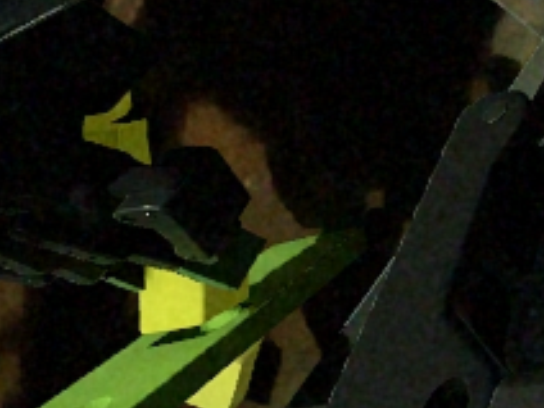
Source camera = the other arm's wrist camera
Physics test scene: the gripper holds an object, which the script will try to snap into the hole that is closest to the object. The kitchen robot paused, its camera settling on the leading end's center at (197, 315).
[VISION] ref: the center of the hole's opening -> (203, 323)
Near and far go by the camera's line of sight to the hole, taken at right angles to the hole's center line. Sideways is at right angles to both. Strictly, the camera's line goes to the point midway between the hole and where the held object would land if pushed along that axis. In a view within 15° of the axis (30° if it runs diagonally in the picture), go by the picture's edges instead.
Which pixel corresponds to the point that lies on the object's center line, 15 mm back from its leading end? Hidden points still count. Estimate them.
(195, 285)

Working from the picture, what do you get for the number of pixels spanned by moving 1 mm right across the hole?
3.1

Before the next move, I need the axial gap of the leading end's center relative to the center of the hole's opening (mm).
8.5 mm

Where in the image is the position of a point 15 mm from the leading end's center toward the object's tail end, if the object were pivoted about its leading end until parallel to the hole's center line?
(192, 287)

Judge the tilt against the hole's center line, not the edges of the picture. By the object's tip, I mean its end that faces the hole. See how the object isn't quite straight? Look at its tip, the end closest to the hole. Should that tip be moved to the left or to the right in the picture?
Right

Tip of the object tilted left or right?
Left

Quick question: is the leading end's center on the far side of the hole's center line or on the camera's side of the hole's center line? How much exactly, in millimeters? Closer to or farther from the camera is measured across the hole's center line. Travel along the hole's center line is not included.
Can't tell exactly from this view: probably between 18.0 mm to the camera's side and 1.0 mm to the camera's side. I'd look again from closer, or from another side.

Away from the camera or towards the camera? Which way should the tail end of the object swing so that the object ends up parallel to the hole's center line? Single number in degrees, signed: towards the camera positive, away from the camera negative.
0.8
